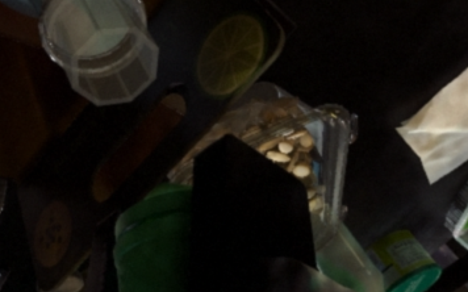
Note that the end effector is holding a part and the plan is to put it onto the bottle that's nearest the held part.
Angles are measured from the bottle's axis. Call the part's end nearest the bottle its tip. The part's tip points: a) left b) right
b
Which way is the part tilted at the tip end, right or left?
Right
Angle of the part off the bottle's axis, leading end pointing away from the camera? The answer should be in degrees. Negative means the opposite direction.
-8
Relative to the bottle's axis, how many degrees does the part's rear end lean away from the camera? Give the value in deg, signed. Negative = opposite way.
+8
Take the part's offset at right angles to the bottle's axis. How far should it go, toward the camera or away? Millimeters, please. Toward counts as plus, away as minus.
+8 mm
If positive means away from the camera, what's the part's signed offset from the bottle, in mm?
+8 mm
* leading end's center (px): (182, 220)
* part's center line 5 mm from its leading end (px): (185, 245)
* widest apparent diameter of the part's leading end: 133 px
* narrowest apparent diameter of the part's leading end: 56 px
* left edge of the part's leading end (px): (118, 234)
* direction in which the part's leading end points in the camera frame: [-0.15, -0.87, 0.47]
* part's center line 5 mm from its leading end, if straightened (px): (192, 241)
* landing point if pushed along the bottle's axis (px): (120, 96)
